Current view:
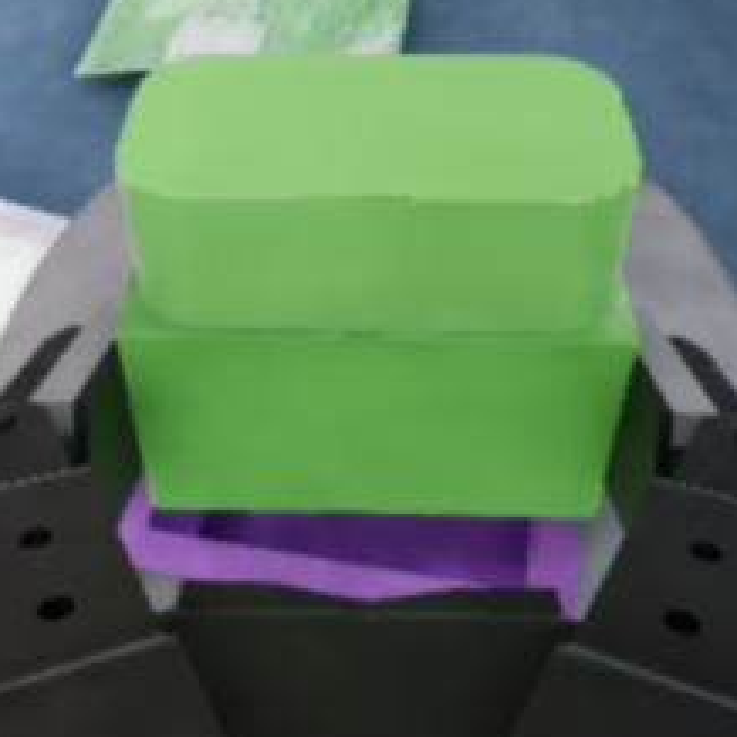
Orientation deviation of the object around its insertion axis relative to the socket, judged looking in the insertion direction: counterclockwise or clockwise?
counterclockwise

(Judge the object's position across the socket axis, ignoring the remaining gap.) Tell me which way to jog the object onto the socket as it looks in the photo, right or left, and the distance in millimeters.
Left, 2 millimeters

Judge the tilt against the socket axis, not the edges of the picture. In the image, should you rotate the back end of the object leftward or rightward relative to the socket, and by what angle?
Leftward, 5°

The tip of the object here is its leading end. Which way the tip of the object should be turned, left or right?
It should be turned to the right.

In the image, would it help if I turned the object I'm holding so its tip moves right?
Yes

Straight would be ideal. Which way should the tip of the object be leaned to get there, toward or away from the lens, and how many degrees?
Away from the lens, 15°

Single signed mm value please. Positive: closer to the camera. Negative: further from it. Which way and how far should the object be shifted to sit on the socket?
-4

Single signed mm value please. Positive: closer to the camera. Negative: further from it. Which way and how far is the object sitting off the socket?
4
